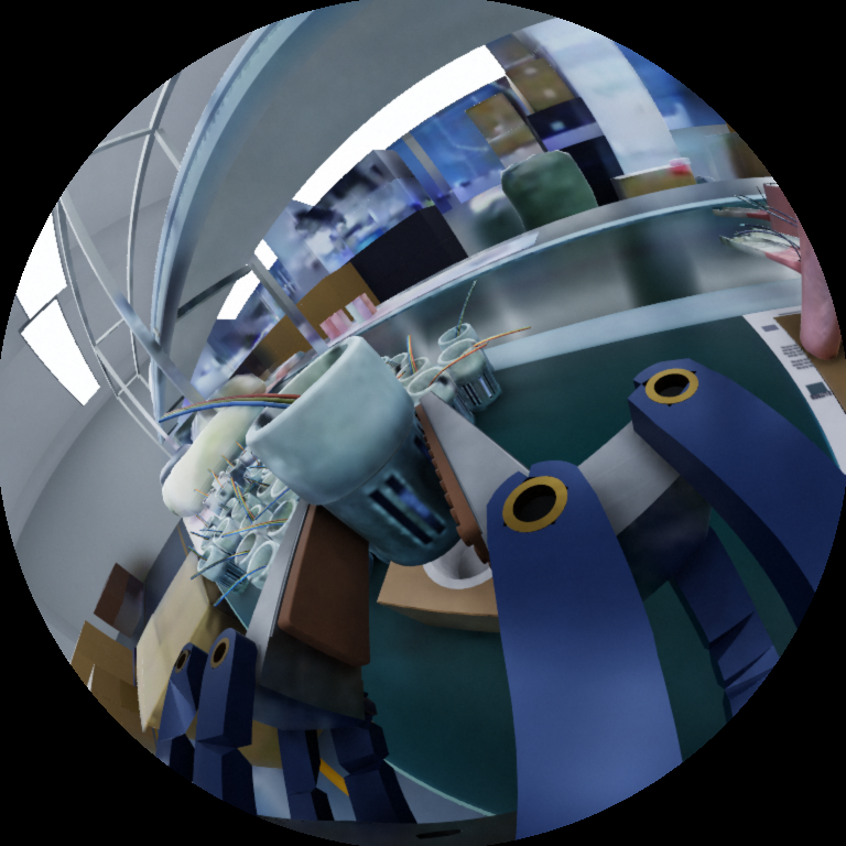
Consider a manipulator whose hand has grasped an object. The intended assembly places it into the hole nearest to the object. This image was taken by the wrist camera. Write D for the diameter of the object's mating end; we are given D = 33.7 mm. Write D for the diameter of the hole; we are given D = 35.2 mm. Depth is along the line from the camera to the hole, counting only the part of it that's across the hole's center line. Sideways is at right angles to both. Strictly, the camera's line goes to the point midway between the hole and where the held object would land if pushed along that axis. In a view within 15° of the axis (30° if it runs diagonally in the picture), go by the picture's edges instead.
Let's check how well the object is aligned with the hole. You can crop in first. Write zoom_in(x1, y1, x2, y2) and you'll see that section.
zoom_in(100, 270, 610, 780)
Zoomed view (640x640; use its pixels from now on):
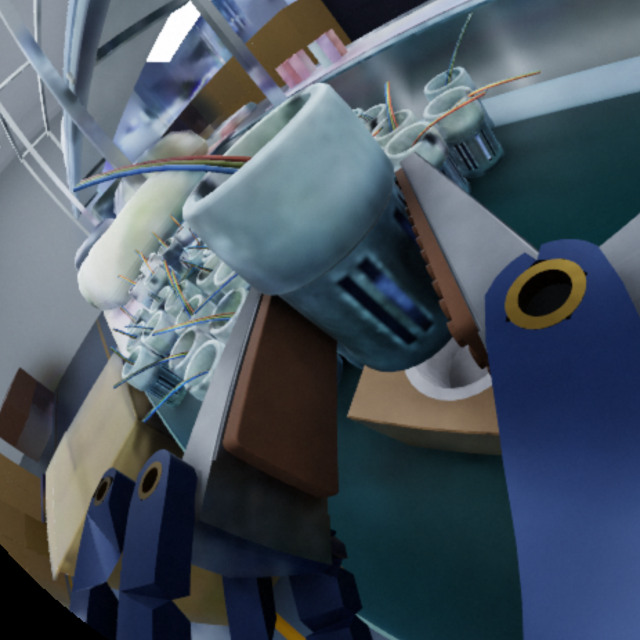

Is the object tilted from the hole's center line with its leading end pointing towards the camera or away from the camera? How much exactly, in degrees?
0 degrees

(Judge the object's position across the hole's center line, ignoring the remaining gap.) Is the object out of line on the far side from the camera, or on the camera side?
On the camera side, 9.2 mm.

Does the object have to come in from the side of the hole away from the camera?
No
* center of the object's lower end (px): (407, 309)
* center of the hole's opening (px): (459, 337)
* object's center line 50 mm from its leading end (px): (257, 153)
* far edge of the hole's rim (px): (430, 311)
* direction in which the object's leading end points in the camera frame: [0.53, 0.70, 0.48]
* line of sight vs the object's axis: 47 degrees
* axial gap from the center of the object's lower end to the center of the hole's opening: 33.9 mm
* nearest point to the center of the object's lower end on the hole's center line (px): (402, 279)
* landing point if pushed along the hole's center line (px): (466, 363)
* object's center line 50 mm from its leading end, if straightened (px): (255, 154)
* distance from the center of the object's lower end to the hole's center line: 10.2 mm
